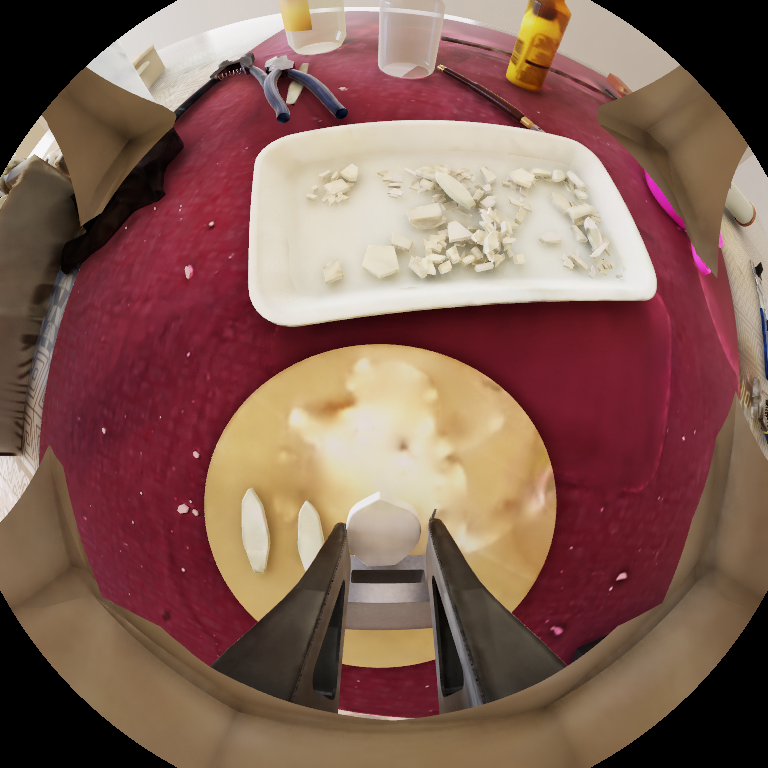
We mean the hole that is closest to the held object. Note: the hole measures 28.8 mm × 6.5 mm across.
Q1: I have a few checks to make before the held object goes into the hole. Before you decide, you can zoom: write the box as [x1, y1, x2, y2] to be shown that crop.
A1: [270, 460, 440, 630]
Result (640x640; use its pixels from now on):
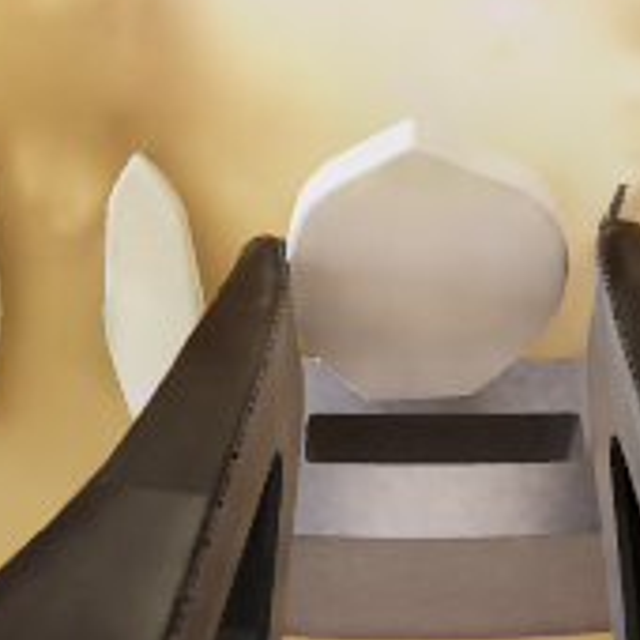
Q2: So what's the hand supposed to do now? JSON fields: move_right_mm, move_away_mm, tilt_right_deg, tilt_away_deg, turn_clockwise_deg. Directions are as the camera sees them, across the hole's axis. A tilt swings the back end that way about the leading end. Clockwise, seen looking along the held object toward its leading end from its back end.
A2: {"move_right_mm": 3.3, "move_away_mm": -5.0, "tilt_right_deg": 0, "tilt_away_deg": 1, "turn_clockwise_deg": 1}
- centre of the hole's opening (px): (445, 438)
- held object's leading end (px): (416, 388)
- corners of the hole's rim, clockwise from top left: (306, 410), (580, 409), (586, 460), (303, 462)
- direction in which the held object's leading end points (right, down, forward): [-0.03, 0.90, 0.43]
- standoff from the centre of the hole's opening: 2 mm
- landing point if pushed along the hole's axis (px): (416, 397)
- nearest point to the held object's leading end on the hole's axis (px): (445, 430)
